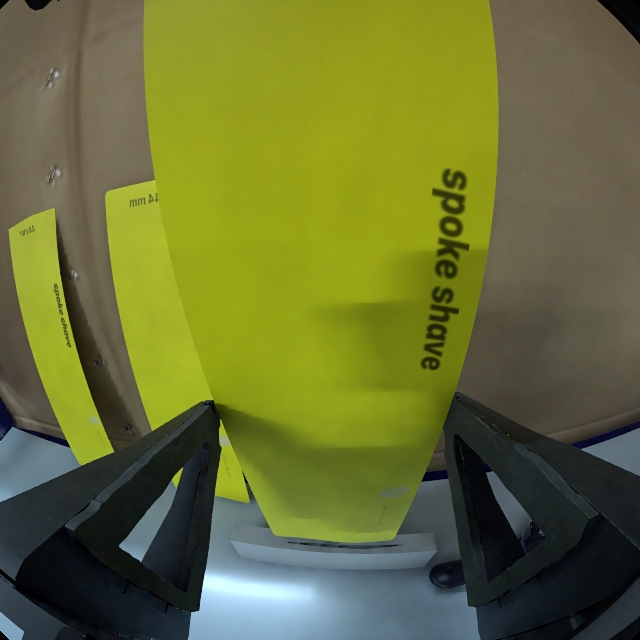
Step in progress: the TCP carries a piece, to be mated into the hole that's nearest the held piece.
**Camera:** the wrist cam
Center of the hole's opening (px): (345, 546)
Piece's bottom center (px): (333, 540)
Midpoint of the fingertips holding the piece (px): (330, 416)
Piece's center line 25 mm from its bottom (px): (333, 528)
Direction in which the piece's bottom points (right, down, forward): [0.04, 0.86, 0.51]
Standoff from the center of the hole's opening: 12 mm
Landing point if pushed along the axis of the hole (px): (333, 547)
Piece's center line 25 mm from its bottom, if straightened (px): (334, 525)

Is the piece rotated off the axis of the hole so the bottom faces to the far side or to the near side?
Far side

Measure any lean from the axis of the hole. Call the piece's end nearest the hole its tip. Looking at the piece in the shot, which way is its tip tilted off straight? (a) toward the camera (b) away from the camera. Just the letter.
b

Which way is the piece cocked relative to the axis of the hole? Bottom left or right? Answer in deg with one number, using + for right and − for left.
1
